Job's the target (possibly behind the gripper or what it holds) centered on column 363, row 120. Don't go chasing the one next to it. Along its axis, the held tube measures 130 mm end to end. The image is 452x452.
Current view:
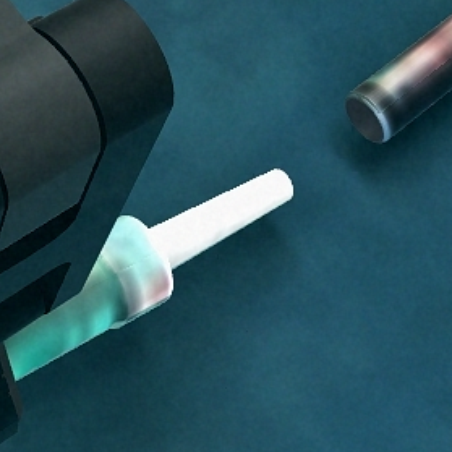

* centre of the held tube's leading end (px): (282, 184)
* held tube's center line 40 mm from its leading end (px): (98, 282)
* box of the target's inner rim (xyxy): [346, 98, 382, 141]
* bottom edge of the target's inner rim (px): (379, 140)
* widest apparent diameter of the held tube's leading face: 34 px
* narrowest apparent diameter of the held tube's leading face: 19 px
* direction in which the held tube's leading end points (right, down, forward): [0.75, -0.42, 0.52]
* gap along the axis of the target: 20.4 mm
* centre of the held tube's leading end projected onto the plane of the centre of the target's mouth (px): (364, 120)

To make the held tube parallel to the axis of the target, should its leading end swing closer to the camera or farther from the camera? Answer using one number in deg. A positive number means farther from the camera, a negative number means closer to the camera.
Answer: -12

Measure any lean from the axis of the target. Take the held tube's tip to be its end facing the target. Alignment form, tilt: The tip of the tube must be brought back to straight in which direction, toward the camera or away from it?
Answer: The tip must be brought back 12° toward the camera.

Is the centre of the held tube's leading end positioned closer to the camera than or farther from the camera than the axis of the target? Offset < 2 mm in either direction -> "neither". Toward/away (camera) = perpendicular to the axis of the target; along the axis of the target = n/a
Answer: neither

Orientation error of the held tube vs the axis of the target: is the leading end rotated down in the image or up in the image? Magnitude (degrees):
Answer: down, 8°
